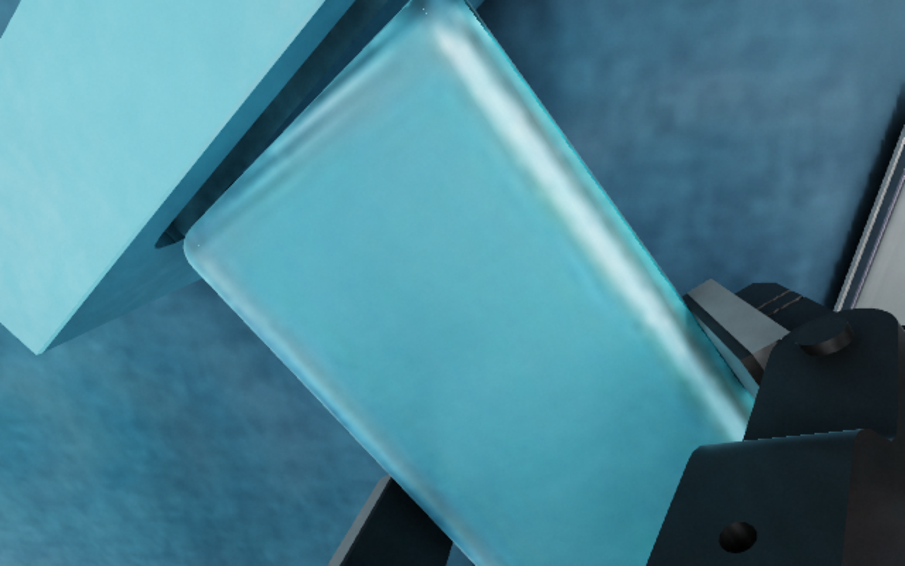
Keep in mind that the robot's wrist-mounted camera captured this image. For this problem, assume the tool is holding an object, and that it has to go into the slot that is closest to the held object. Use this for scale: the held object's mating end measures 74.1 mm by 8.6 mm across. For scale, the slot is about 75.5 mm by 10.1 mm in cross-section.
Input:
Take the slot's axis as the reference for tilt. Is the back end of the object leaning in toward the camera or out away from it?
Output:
away
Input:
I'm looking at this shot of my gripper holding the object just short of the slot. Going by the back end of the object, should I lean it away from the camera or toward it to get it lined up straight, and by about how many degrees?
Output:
Toward the camera, 2.3°
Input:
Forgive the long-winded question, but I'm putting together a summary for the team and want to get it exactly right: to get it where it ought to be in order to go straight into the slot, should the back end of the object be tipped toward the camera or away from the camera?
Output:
Toward
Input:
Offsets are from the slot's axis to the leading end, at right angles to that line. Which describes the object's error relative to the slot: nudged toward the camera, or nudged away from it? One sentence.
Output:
It's nudged away from the camera.
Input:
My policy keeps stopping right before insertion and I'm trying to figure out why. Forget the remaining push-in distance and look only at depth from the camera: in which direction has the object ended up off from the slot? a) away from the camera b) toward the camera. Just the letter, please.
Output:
a
